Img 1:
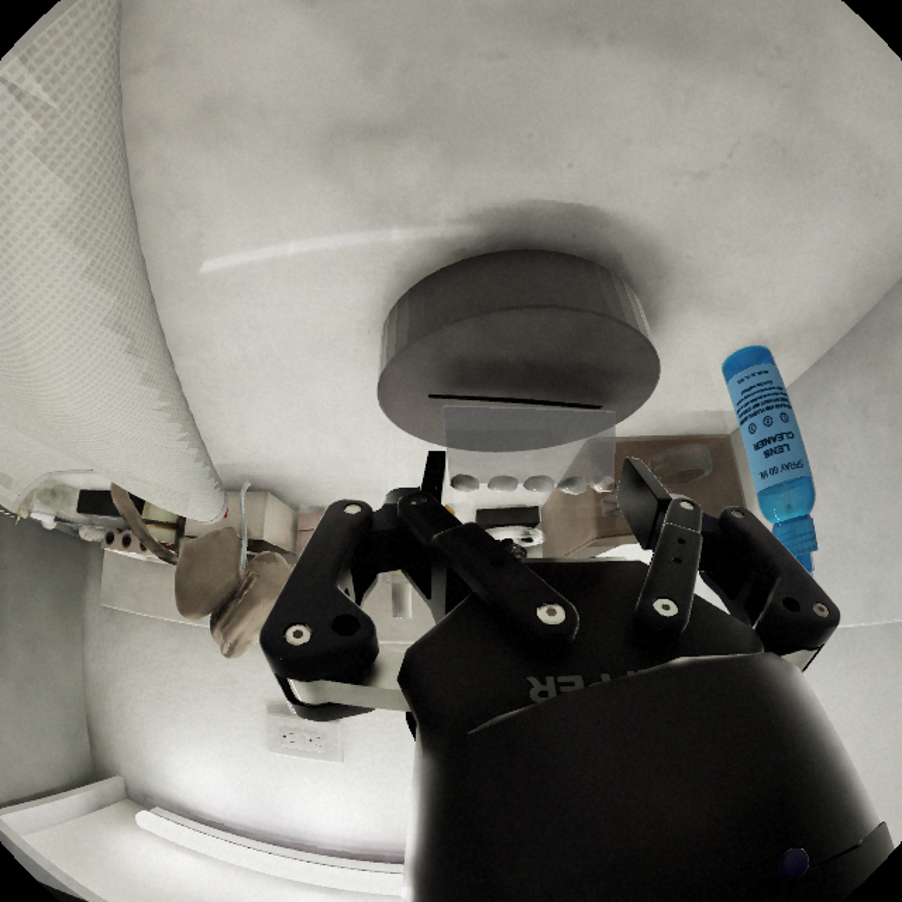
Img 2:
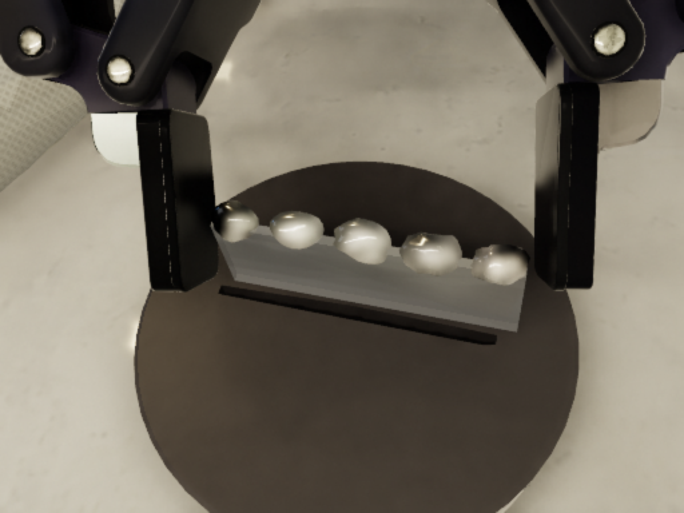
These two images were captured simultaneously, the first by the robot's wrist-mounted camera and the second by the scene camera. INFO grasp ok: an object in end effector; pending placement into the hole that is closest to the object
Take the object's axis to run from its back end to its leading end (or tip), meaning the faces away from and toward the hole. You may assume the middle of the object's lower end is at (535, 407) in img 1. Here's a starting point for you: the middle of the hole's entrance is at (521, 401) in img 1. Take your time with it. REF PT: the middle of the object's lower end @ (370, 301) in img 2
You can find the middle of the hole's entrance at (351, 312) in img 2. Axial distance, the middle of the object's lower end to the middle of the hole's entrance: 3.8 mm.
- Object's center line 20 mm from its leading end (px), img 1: (539, 455)
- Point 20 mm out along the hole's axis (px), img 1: (526, 445)
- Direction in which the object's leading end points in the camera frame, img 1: [-0.02, -0.97, 0.23]
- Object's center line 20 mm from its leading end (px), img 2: (368, 267)
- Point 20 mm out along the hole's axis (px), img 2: (347, 270)
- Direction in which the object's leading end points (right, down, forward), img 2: [0.08, 0.47, 0.88]
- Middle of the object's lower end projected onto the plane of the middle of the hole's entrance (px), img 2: (371, 309)
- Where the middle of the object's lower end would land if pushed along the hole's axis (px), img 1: (534, 399)
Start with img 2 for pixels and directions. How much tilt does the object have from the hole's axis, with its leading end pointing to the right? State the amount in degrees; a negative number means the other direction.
1
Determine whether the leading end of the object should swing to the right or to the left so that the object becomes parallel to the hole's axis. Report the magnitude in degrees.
1° left
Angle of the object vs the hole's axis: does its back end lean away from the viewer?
No
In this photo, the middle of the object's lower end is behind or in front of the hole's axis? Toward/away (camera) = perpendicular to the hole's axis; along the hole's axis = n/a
Behind
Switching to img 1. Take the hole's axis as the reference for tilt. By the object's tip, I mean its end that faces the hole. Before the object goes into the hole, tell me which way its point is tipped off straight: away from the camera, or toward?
Toward
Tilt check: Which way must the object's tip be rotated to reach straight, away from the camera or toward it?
The tip must be rotated 8° away from the camera.
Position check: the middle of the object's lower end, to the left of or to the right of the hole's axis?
Right
